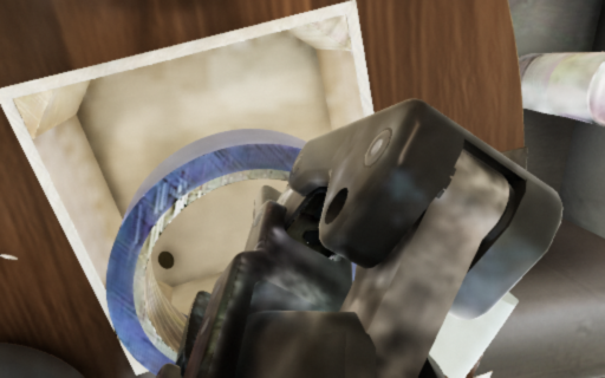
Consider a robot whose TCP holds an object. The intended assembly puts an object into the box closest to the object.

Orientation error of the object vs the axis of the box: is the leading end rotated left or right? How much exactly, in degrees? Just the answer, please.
1° left
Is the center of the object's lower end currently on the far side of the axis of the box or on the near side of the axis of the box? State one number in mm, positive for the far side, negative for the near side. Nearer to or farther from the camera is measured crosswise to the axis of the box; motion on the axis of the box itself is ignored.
15
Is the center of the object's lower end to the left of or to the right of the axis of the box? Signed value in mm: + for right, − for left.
2
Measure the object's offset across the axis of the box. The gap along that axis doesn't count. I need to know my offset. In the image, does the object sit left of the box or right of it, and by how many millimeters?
Right of it, 2 mm
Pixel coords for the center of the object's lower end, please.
[251, 251]
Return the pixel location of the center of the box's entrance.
[235, 204]
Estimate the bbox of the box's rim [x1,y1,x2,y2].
[11, 13, 393, 365]
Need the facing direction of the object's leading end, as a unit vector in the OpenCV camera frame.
[-0.24, -0.32, 0.92]
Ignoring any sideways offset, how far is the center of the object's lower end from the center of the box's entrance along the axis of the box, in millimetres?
14 mm
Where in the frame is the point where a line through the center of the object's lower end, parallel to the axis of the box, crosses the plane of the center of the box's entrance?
[247, 235]
